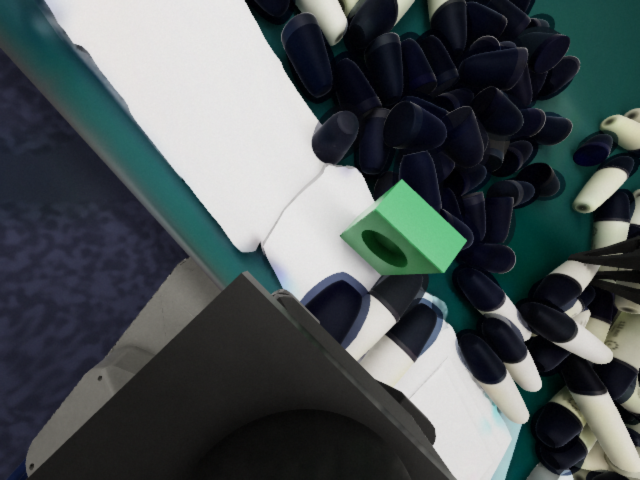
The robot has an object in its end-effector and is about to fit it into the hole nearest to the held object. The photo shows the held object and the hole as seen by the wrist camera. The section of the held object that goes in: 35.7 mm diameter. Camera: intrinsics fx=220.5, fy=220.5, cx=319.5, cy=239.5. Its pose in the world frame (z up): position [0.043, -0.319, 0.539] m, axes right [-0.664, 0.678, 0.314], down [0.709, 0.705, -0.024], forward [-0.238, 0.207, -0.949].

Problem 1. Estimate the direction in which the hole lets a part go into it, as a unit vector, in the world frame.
[-1.00, 0.00, 0.00]
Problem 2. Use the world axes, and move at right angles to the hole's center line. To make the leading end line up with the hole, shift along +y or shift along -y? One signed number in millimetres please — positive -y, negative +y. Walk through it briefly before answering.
Move right ≈ -0.8 mm, along [0.00, 0.89, 0.45]
Move to the far side ≈ 7.3 mm, along [0.00, 0.45, -0.89]
y: -0.8 × 0.89 + 7.3 × 0.45 = 2.6 mm
Answer: -2.6
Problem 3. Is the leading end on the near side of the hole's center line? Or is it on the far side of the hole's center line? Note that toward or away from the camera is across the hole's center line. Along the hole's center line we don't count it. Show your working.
Leading end at (356, 283), hole at (383, 249)
Gap along the axis ≈ 34.8 mm
Pushed straight in, it lands at (386, 246)
Its miss has a component of 3.9 px to the near side
Scale that way ≈ 0.53 px/mm
Offset = 3.9 / 0.53 = 7.4 mm
Answer: Near side
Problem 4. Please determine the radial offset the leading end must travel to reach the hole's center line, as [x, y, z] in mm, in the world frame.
[0.0, 2.6, -6.9]
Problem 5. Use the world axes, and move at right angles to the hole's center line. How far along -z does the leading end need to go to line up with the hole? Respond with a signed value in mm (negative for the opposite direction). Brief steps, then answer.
Move right ≈ -0.8 mm, along [0.00, 0.89, 0.45]
Move to the far side ≈ 7.3 mm, along [0.00, 0.45, -0.89]
z: -0.8 × 0.45 + 7.3 × -0.89 = -6.9 mm
Answer: 6.9
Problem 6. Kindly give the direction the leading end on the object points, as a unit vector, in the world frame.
[-1.00, 0.01, -0.02]
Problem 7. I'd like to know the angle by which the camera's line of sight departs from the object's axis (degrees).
77°
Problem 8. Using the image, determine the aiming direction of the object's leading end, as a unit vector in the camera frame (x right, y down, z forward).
[0.67, -0.70, 0.26]
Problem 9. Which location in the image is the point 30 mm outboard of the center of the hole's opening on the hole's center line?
(358, 278)
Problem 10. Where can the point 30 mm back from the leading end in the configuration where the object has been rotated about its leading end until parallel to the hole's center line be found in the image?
(327, 317)
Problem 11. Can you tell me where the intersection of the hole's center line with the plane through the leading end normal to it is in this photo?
(354, 283)
